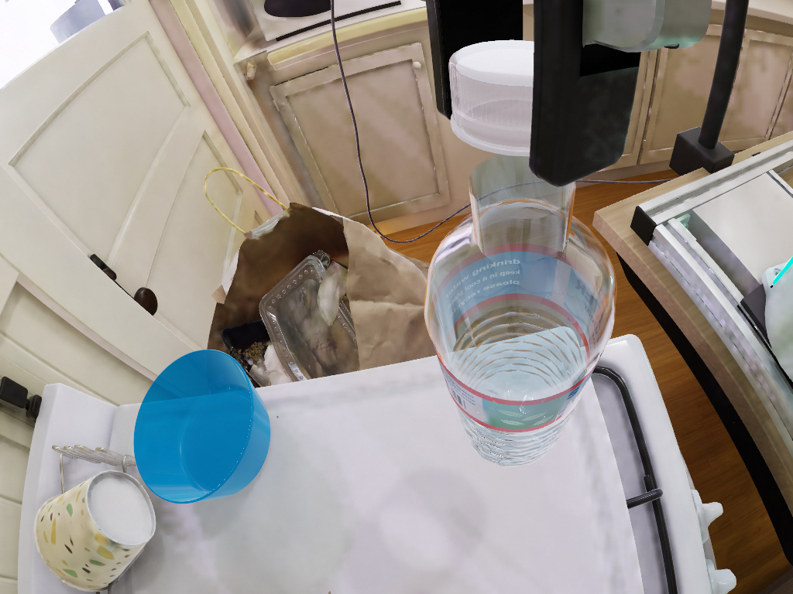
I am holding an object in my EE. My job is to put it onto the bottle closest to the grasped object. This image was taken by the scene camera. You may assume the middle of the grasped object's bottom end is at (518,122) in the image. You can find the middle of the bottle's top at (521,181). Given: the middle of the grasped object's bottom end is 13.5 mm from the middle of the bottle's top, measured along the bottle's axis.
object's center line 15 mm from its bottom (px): (517,55)
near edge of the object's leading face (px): (519,156)
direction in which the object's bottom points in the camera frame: [0.16, 0.61, 0.77]
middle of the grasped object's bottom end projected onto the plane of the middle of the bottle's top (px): (519,171)
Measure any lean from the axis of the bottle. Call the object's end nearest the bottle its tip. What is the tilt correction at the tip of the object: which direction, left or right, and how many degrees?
Right, 3°
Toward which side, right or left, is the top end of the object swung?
right
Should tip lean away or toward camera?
away
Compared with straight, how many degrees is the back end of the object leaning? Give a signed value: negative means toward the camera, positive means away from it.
+5°
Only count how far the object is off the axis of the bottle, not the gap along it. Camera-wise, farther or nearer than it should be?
Farther
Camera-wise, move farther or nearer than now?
Nearer
